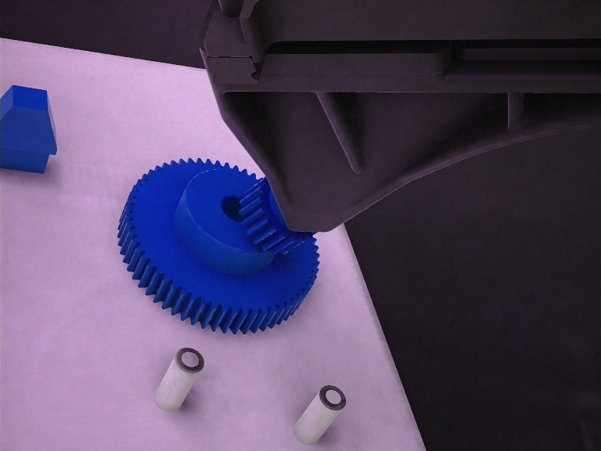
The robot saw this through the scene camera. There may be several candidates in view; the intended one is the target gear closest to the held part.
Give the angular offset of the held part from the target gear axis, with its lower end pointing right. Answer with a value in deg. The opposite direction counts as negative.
-18
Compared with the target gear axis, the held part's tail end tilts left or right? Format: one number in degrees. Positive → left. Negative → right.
-18
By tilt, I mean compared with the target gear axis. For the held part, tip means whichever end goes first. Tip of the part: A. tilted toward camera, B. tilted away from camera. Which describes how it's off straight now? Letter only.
B
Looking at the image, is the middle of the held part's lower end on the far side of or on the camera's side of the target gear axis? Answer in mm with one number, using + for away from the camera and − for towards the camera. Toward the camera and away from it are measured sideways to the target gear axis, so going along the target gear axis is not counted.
-3.4
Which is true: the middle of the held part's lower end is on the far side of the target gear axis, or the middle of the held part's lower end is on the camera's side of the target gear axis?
Camera's side
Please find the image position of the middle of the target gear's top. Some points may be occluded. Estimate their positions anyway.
(238,208)
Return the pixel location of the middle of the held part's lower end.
(270,219)
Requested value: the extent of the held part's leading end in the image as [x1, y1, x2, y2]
[238, 185, 300, 254]
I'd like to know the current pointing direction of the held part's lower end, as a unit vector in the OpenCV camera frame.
[-0.60, 0.38, 0.71]
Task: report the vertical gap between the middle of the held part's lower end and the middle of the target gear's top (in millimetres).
5.2 mm
